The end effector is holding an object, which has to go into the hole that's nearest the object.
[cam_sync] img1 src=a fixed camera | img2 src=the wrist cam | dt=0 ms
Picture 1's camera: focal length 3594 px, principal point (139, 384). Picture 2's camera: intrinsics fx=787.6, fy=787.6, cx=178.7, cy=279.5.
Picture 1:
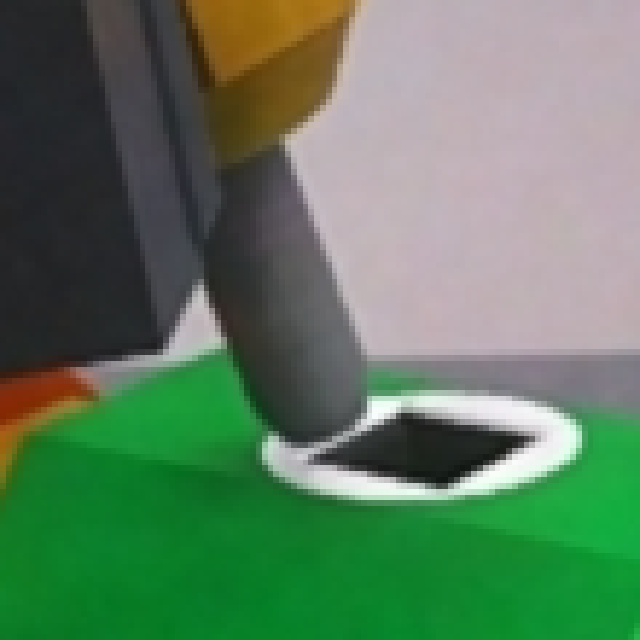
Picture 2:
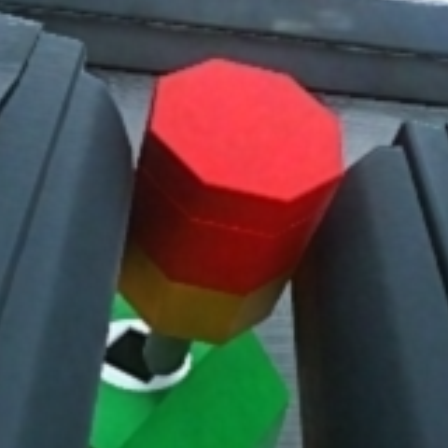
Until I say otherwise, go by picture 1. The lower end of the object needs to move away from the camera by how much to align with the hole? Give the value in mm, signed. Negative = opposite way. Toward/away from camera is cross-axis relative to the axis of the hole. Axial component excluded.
2.2
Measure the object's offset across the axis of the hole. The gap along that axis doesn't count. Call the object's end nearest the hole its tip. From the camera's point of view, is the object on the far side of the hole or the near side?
The near side
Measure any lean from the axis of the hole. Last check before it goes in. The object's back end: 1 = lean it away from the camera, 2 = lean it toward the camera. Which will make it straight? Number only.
1
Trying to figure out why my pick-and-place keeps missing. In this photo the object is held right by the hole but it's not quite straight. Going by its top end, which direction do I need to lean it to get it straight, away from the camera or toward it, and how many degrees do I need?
Away from the camera, 3°
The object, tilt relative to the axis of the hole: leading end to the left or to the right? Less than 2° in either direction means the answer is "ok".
right
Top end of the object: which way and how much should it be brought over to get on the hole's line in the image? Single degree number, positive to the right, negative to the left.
17°
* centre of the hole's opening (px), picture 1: (421, 445)
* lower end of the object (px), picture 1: (327, 430)
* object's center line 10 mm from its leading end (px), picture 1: (239, 206)
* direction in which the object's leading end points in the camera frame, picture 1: [0.36, 0.88, 0.32]
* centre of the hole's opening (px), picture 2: (138, 353)
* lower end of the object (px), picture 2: (160, 364)
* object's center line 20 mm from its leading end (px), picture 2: (200, 256)
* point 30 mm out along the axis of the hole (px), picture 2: (168, 124)
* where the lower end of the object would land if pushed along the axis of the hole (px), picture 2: (159, 374)
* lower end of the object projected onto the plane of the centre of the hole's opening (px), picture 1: (329, 467)
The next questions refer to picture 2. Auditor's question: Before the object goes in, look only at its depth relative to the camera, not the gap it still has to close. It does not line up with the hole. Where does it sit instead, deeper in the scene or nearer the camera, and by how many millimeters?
Nearer the camera, 3.3 mm
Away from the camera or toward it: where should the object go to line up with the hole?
Away from it
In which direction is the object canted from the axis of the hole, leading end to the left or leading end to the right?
left
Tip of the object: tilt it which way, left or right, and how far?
6° to the right
